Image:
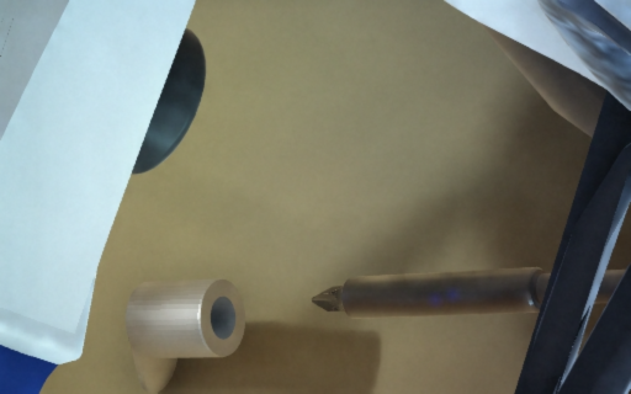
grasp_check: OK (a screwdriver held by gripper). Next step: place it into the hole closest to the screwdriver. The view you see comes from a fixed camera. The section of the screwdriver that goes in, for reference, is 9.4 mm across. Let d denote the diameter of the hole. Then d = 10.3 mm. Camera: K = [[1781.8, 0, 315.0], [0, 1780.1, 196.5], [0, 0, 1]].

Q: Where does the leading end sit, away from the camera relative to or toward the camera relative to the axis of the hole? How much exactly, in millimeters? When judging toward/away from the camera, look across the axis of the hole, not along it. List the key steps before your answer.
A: Leading end at (312,299), hole at (223,317)
Gap along the axis ≈ 29.8 mm
Pushed straight in, it lands at (206,303)
Its miss has a component of 16.7 px toward the camera
Scale that way ≈ 2.49 px/mm
Offset = 16.7 / 2.49 = 6.7 mm
Answer: 6.7 mm toward
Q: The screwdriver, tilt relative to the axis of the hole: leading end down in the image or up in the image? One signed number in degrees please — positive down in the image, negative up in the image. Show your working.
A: Leading end at (312,299)
50 mm back along its center line: (503,291)
If it were straight, that would be at (511,293)
The difference has a component of 2.2 px up in the image
At about 4.75 px/mm, that's 2.2 / 4.75 = 0.5 mm
Its rear end leans asin(0.5 / 50) = 1° that way, so its leading end points down in the image
Answer: +1
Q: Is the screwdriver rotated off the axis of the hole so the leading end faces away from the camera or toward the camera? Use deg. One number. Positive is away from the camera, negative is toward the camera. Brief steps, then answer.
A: If it were straight, the screwdriver would be seen about 57° from end-on
It's seen about 53° from end-on
Its rear end leans 57 - 53 = 4° toward the camera, so its leading end points away from the camera
Answer: +4
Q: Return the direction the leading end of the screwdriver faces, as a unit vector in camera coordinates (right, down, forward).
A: [-0.80, 0.07, 0.60]
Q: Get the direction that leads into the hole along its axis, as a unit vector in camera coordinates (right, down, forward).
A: [-0.84, 0.06, 0.54]
